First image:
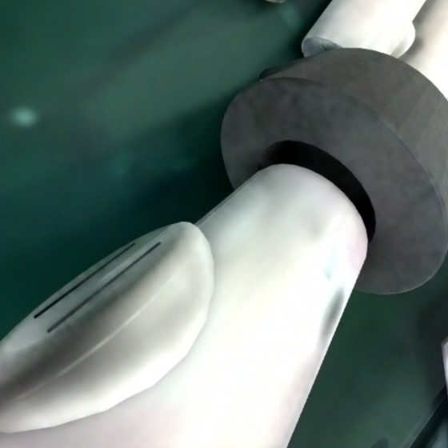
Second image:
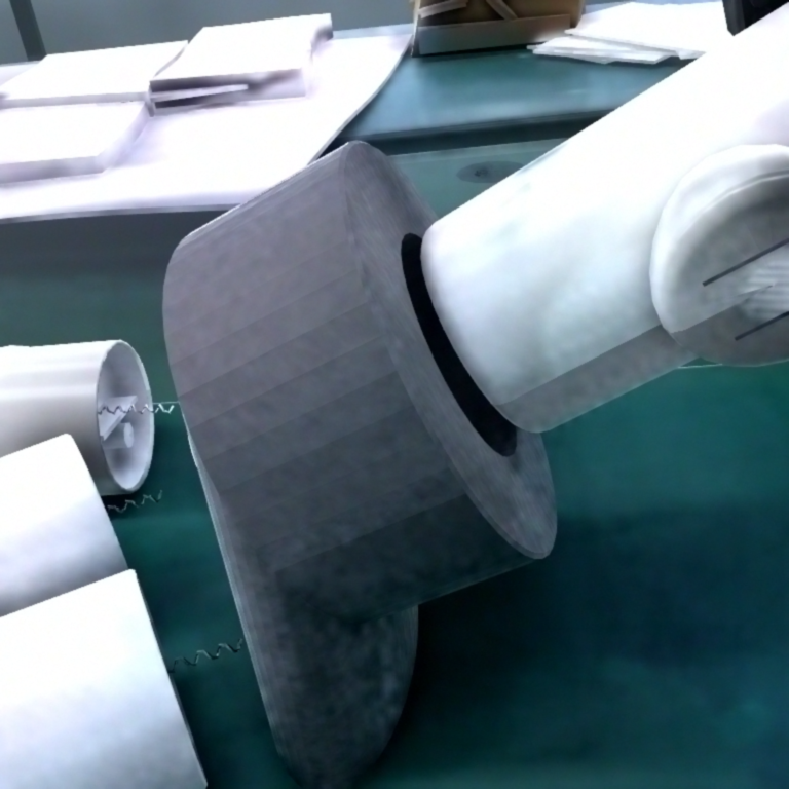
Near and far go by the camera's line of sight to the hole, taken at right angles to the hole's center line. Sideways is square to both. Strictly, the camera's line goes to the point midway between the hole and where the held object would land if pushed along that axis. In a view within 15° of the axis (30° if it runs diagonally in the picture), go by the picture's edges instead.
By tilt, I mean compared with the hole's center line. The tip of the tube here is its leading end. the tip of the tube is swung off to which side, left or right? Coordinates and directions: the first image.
left

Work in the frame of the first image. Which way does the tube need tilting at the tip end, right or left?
Right

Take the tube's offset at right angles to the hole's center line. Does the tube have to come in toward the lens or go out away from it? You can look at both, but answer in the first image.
in

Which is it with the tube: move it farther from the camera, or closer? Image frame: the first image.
Move it closer to the camera, 5 mm.

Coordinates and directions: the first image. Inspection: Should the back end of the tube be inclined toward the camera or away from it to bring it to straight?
The back end should be inclined 5° away from the camera.

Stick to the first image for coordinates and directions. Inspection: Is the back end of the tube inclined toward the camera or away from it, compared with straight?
The back end is inclined 5° toward the camera.

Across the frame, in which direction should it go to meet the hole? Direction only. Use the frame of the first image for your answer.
left

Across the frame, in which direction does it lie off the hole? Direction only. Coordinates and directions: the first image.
right

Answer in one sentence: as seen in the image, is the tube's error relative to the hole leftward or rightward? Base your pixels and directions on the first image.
Its error is rightward.
